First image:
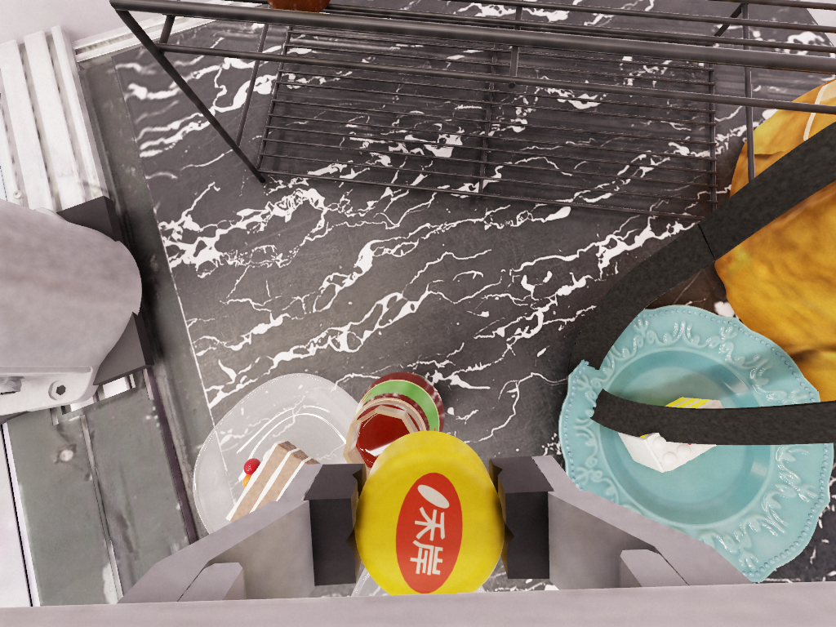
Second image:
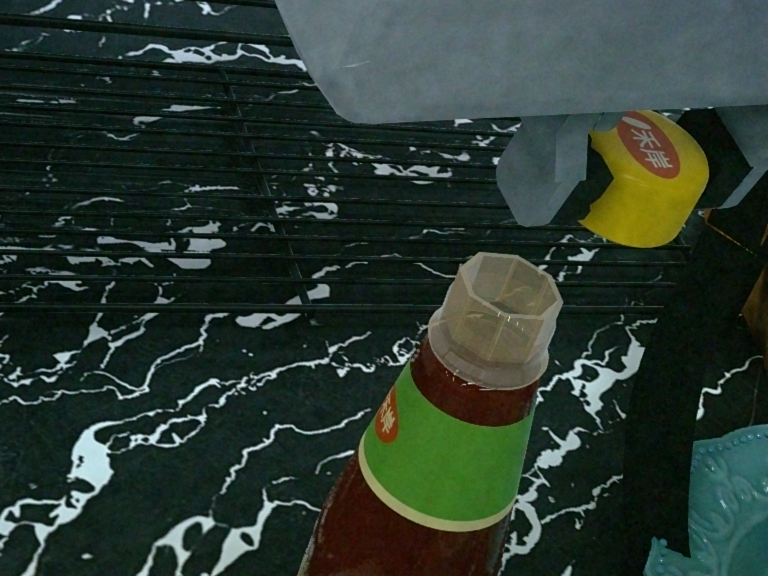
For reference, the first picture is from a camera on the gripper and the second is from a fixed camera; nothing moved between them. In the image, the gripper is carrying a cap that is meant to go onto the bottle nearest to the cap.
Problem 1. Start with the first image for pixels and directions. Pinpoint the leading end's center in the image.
(428, 494)

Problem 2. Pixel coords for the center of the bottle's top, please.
(381, 448)

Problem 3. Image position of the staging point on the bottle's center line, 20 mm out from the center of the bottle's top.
(372, 463)

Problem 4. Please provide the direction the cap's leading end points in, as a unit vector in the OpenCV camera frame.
[0.02, 0.08, 1.00]

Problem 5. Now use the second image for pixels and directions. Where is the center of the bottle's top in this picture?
(511, 285)

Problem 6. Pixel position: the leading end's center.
(616, 200)

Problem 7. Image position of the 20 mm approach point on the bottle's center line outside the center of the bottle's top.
(538, 217)

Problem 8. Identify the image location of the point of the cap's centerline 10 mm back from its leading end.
(634, 167)

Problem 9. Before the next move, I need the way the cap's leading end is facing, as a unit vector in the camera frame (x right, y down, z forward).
[-0.29, 0.69, 0.66]

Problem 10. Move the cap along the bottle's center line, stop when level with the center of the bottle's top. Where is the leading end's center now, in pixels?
(575, 294)

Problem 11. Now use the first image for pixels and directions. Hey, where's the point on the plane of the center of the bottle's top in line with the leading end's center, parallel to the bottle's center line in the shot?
(427, 465)

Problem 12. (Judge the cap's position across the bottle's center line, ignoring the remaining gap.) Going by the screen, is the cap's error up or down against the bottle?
The error is down on the screen.

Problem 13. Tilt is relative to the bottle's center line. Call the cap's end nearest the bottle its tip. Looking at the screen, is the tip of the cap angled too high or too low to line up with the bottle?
Too high

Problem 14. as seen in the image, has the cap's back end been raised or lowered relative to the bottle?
it's been lowered.

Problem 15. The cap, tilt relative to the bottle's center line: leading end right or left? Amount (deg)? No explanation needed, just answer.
0.1° right

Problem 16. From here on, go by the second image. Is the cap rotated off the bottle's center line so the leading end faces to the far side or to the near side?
far side

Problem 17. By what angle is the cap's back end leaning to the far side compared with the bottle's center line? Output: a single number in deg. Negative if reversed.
-4.3

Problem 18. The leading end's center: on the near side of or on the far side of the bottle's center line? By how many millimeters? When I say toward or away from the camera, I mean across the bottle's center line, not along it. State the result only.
6.5 mm to the far side

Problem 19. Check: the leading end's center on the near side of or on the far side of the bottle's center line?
far side
